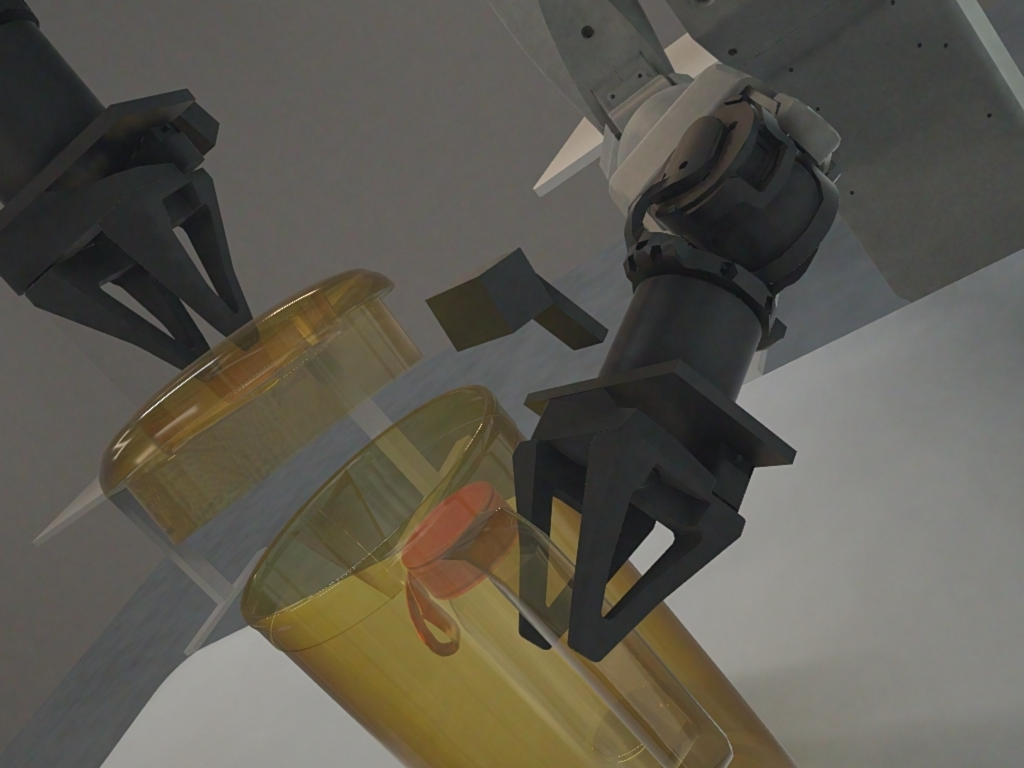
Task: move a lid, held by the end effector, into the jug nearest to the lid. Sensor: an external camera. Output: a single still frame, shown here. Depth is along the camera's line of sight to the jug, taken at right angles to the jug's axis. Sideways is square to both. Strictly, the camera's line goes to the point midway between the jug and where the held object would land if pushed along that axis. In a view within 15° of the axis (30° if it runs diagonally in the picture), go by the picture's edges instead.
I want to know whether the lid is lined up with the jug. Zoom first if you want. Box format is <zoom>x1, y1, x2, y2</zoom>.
<zoom>30, 188, 610, 768</zoom>
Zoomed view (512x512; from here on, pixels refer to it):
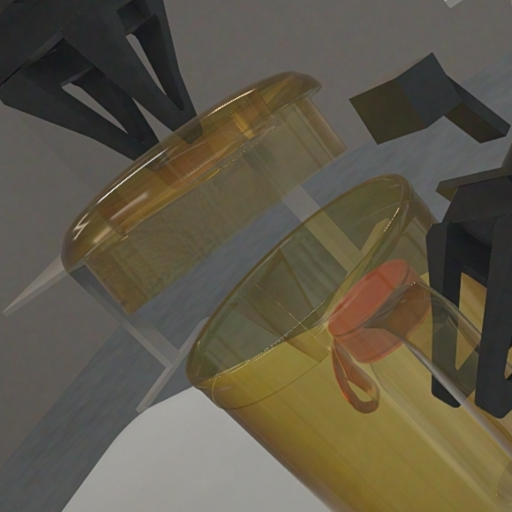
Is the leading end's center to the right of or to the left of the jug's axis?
left
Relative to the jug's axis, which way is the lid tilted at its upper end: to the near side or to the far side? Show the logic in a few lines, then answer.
If it were straight, the lid would be seen about 79° from end-on
It's seen about 89° from end-on
Its upper end leans 89 - 79 = 10° to the far side, so its leading end points to the near side
Answer: far side
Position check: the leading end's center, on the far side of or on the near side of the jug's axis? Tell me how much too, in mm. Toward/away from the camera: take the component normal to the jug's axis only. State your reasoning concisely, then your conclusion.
Leading end at (240, 229), jug at (294, 270)
Gap along the axis ≈ 37.0 mm
Pushed straight in, it lands at (290, 282)
Its miss has a component of 5.4 px to the near side
Scale that way ≈ 0.5 px/mm
Offset = 5.4 / 0.5 = 10.8 mm
Answer: near side, 10.8 mm
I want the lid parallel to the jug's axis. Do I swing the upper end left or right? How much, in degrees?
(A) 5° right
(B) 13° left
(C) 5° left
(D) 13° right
C
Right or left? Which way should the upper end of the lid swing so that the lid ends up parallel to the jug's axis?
left
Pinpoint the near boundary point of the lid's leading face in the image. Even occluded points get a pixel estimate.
(243, 230)
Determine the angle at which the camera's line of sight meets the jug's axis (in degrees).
75°
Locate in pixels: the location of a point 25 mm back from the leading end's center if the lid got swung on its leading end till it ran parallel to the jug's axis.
(206, 192)
